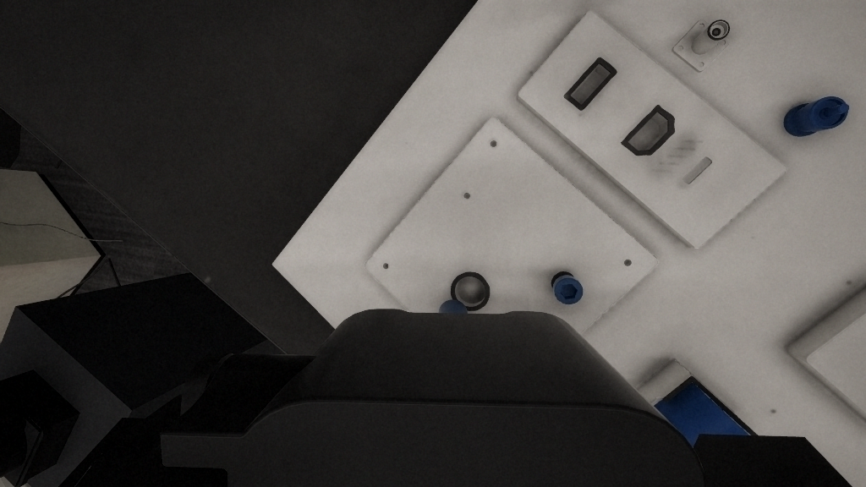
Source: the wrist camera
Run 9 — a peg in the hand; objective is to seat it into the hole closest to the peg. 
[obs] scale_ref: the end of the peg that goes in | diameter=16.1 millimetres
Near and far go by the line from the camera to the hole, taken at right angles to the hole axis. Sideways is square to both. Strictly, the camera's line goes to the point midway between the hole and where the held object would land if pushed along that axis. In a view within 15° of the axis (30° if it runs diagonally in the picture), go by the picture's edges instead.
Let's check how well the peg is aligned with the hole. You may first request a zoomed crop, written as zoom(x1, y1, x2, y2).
zoom(380, 250, 500, 370)
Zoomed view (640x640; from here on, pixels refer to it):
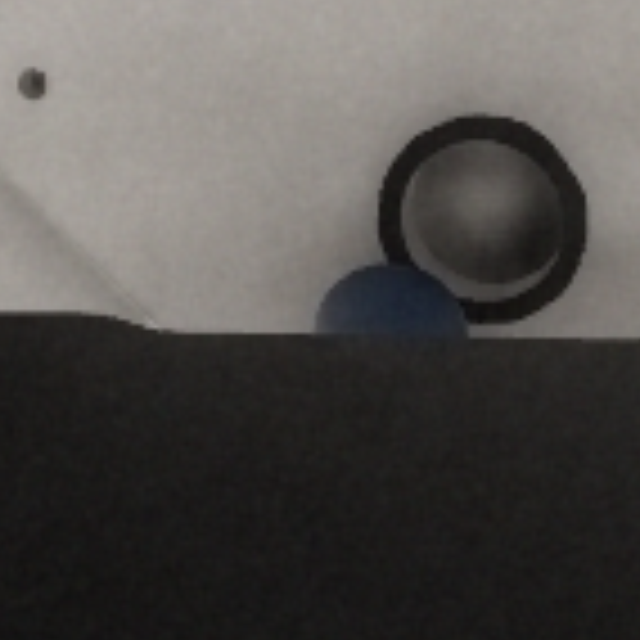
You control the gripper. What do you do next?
Tilt the peg's tail end 10° left, pivoting on its leading end. Move the peg 0.0022 m right and 0.0144 m towards the camera. Then guide it straight in.
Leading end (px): (390,335)
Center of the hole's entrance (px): (481,222)
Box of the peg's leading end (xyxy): [313, 261, 467, 408]
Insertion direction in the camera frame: [0.22, -0.09, 0.97]
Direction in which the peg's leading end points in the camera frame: [0.06, -0.18, 0.98]
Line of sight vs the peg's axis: 21°
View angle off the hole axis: 15°
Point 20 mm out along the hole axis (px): (454,269)
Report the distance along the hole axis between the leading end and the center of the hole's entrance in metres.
Hard to tell when looking along the axis: about 0.0000 to 0.0090 m. A look from the side would help.
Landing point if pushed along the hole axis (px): (396,326)
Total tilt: 10°
